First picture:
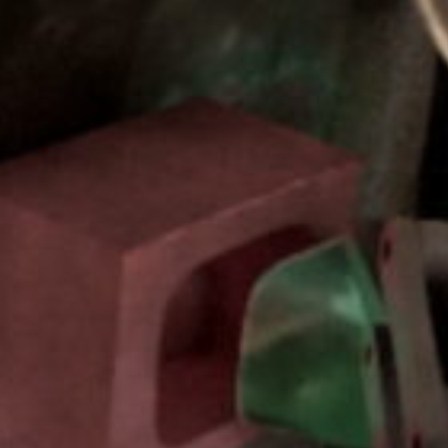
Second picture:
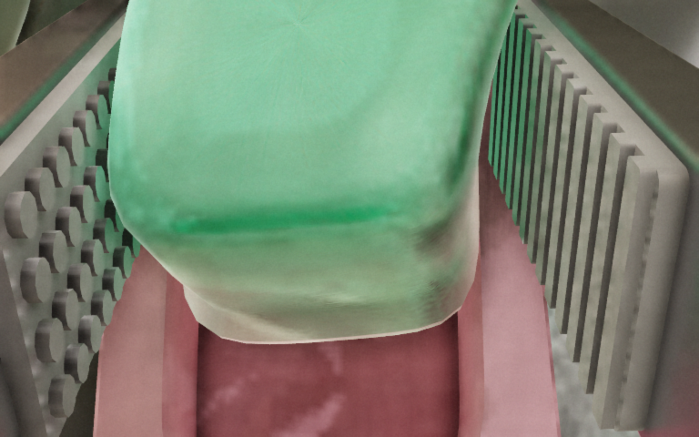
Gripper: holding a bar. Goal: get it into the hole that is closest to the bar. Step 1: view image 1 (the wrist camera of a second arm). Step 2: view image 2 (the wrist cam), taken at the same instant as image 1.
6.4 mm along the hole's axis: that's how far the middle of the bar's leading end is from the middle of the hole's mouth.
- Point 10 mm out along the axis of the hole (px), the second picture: (323, 295)
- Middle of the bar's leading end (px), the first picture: (311, 326)
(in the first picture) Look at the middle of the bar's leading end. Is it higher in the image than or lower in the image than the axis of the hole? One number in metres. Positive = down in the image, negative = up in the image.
-0.0086
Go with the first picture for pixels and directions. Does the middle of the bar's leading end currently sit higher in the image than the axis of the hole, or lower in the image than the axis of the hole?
Higher
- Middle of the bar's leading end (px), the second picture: (331, 173)
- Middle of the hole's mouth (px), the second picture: (325, 312)
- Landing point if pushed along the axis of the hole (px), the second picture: (332, 189)
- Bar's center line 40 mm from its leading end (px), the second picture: (325, 31)
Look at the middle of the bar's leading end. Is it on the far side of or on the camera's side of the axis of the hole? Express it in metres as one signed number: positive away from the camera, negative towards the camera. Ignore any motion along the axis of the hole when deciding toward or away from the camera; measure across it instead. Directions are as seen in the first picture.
0.0160
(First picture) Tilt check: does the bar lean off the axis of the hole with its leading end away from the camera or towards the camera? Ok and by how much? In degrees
Away, 2°
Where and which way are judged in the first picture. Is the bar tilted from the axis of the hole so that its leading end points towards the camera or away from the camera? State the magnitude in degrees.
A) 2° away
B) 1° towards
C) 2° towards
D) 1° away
A
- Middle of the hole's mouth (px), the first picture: (236, 336)
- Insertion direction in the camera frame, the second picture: [0.00, 0.32, 0.95]
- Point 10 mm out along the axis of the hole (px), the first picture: (274, 354)
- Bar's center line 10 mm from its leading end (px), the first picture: (347, 344)
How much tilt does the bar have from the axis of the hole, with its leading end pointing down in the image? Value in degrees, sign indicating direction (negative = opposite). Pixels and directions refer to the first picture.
-2
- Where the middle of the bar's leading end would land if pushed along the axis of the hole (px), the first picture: (288, 315)
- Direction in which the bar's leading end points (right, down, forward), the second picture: [-0.01, 0.27, 0.96]
